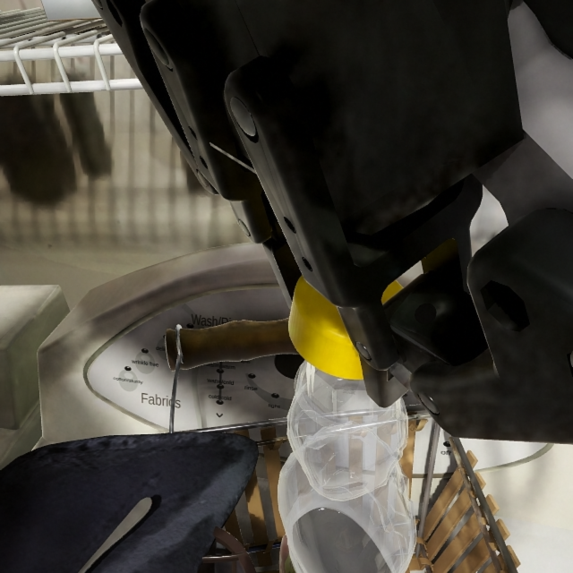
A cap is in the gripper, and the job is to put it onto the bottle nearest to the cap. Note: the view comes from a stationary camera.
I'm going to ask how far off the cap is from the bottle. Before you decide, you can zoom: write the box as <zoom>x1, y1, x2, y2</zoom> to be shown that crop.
<zoom>230, 250, 460, 480</zoom>
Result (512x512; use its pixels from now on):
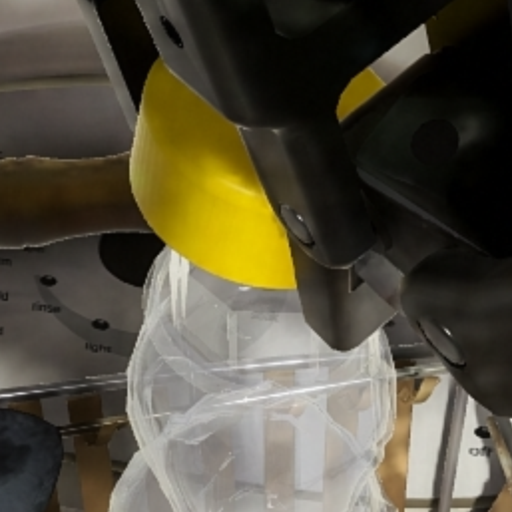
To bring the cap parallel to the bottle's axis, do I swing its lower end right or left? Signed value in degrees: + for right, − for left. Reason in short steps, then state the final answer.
Lower end at (255, 185)
10 mm back along its center line: (271, 133)
If it were straight, that would be at (254, 128)
The difference has a component of 16.9 px right
At about 7.74 px/mm, that's 16.9 / 7.74 = 2.2 mm
Its top leans asin(2.2 / 10) = 13° that way, so its lower end points left
Final answer: 13
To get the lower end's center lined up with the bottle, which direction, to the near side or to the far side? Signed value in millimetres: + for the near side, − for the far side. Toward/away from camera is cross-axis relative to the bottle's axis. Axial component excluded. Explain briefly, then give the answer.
Lower end at (255, 185), bottle at (274, 242)
Gap along the axis ≈ 9.1 mm
Pushed straight on, it lands at (255, 233)
Its miss has a component of 8.4 px to the far side
Scale that way ≈ 5.09 px/mm
Offset = 8.4 / 5.09 = 1.7 mm
Final answer: 1.7
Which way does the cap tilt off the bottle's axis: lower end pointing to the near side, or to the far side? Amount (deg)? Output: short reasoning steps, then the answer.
Lower end at (255, 185)
10 mm back along its center line: (271, 133)
If it were straight, that would be at (254, 128)
The difference has a component of 2.8 px to the near side
At about 4.87 px/mm, that's 2.8 / 4.87 = 0.6 mm
Its top leans asin(0.6 / 10) = 3° that way, so its lower end points to the far side
Final answer: Far side, 3 degrees
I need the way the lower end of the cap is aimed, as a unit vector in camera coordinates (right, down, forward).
[-0.13, 0.75, 0.65]
